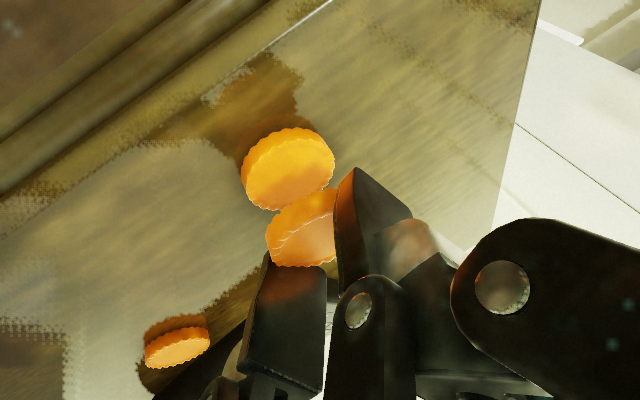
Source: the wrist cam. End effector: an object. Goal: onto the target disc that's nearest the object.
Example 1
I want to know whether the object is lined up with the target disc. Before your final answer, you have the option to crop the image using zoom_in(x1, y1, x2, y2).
zoom_in(170, 50, 380, 260)
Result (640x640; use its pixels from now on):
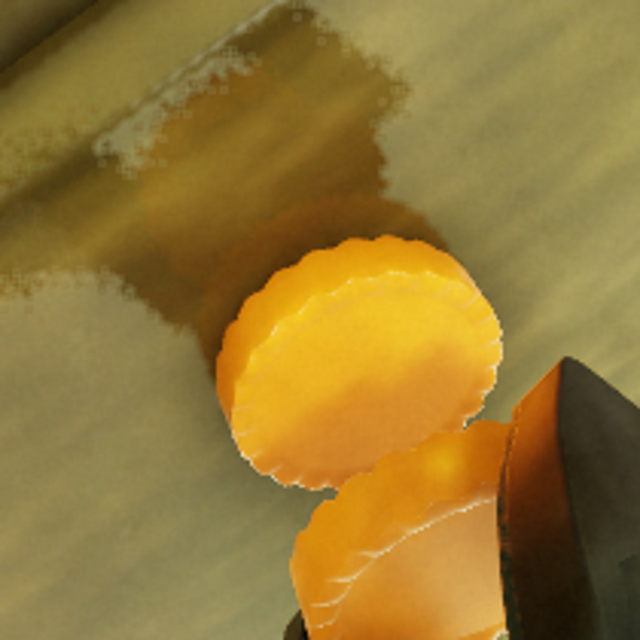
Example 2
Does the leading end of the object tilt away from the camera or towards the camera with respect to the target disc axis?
towards
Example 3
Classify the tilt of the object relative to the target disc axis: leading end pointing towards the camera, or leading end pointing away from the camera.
towards
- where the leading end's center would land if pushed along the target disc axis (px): [374, 382]
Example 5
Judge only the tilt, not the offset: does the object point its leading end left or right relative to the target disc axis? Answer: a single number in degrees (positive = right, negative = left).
5
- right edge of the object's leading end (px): [600, 454]
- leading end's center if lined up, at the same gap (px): [450, 532]
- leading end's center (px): [450, 523]
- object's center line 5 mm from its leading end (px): [469, 566]
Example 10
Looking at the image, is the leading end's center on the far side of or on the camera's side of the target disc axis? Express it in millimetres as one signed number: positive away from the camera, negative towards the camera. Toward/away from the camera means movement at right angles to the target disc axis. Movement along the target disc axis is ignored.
-1
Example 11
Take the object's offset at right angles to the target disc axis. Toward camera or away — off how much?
1 mm toward the camera.
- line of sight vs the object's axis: 62°
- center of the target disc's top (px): [374, 392]
